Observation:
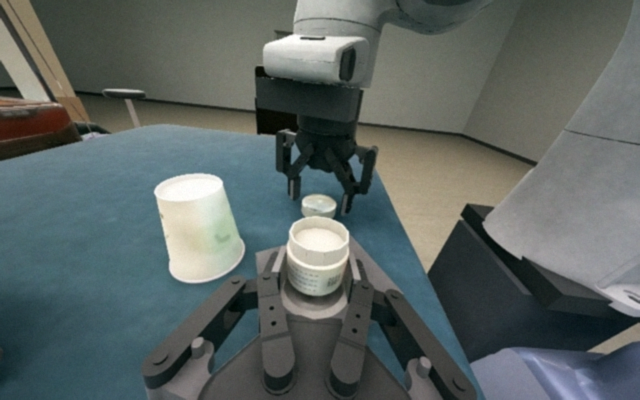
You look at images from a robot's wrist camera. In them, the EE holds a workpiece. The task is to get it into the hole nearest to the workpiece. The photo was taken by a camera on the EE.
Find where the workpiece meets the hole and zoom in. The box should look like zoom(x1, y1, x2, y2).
zoom(240, 190, 390, 340)
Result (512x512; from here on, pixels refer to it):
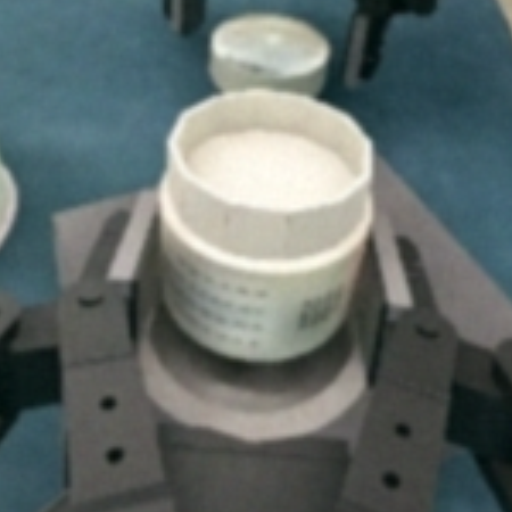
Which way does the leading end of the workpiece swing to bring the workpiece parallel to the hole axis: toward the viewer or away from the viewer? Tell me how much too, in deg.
away, 6 degrees
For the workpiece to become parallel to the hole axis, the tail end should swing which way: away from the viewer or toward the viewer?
toward
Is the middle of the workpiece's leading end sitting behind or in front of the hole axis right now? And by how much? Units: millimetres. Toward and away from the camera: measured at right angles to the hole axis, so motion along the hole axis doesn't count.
behind, 5.6 mm
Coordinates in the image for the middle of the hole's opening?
[252, 307]
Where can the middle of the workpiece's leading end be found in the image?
[256, 282]
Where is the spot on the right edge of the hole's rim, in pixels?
[356, 322]
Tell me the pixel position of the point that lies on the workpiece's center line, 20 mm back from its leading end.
[263, 223]
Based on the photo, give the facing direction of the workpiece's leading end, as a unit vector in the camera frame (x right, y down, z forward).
[-0.09, 0.90, 0.43]
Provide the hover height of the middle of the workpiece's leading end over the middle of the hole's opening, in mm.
2.9 mm
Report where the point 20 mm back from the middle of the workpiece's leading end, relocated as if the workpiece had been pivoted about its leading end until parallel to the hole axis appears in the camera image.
[263, 228]
